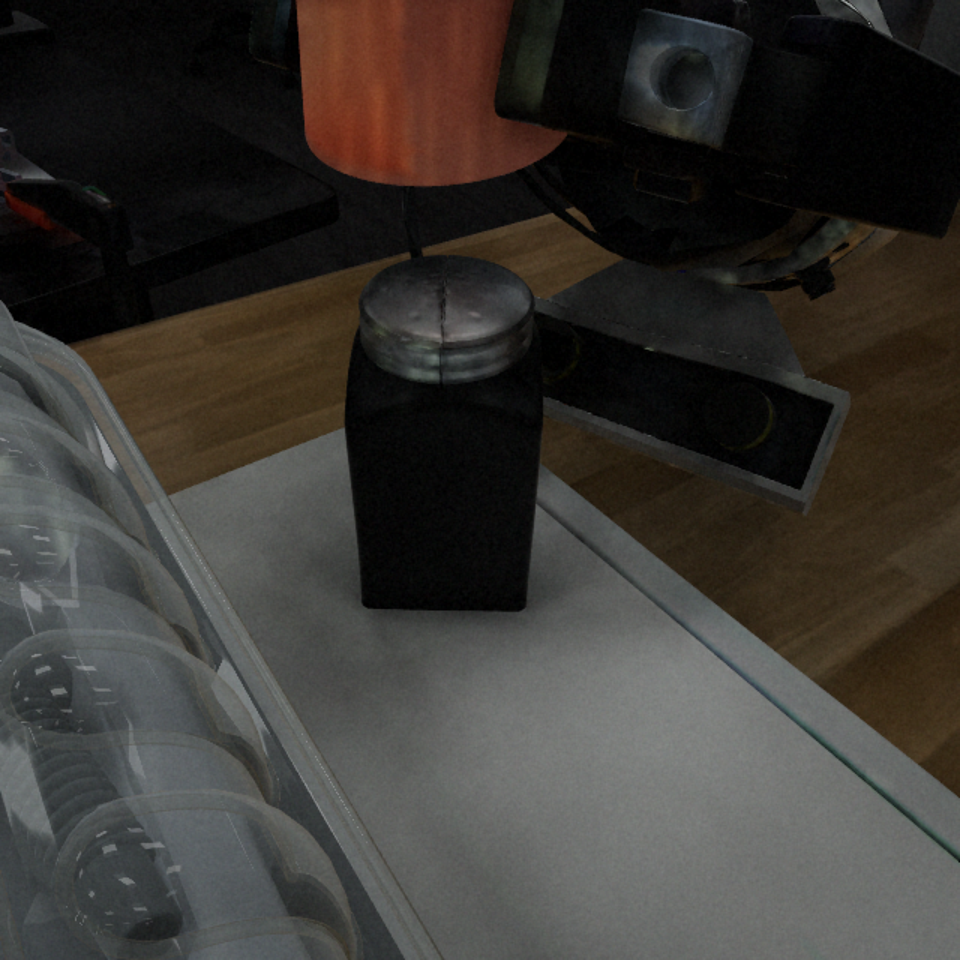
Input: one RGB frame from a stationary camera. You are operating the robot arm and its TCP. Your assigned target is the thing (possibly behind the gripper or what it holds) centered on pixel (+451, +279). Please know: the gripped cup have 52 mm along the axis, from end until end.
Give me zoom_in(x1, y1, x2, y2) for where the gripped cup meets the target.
zoom_in(50, 0, 570, 520)
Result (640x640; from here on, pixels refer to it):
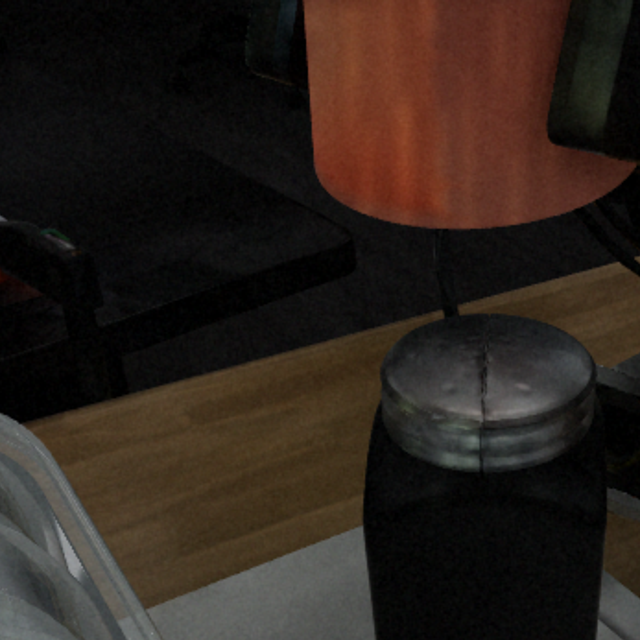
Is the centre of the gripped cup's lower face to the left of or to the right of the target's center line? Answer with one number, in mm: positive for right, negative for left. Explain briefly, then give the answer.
Bottom at (478, 153), target at (494, 343)
Gap along the axis ≈ 27.6 mm
Pushed straight on, it lands at (477, 354)
Its miss has a component of 16.7 px left
Scale that way ≈ 7.11 px/mm
Offset = 16.7 / 7.11 = 2.3 mm
Answer: -2.3
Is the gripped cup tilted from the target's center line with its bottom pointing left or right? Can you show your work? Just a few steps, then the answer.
Bottom at (478, 153)
10 mm back along its center line: (473, 68)
If it were straight, that would be at (479, 66)
The difference has a component of 5.6 px left
At about 8.55 px/mm, that's 5.6 / 8.55 = 0.7 mm
Its tail end leans asin(0.7 / 10) = 4° that way, so its bottom points right
Answer: Right
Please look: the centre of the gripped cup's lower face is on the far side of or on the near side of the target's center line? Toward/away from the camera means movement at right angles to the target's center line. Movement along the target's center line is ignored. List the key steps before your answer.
Bottom at (478, 153), target at (494, 343)
Gap along the axis ≈ 27.6 mm
Pushed straight on, it lands at (477, 354)
Its miss has a component of 10.7 px to the near side
Scale that way ≈ 3.42 px/mm
Offset = 10.7 / 3.42 = 3.1 mm
Answer: Near side
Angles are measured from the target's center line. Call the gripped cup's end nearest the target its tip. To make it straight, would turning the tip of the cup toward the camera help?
Yes
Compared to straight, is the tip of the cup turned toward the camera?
No
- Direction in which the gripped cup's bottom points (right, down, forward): [0.03, 0.70, 0.71]
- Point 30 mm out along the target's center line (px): (498, 125)
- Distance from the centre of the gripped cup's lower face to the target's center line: 3.9 mm
